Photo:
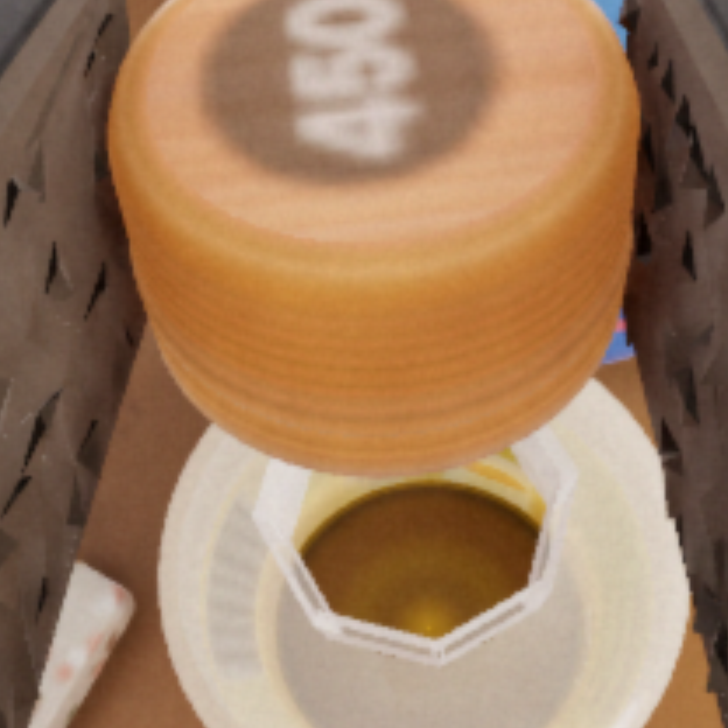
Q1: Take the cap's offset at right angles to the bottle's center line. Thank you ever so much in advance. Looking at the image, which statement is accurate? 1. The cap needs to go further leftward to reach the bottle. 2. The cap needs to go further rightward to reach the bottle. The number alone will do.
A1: 2
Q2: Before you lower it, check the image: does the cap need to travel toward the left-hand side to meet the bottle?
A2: No
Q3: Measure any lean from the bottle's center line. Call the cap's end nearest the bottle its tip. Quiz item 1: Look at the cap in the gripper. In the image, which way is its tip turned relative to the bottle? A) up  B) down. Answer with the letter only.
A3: B
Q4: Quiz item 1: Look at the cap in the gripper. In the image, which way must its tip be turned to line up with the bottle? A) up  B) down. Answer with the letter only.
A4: A
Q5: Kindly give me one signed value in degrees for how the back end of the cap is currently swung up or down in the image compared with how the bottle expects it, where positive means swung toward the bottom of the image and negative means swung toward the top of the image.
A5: -18°
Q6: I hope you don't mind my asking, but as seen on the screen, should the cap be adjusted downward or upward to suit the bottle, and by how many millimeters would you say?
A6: Downward, 11 mm
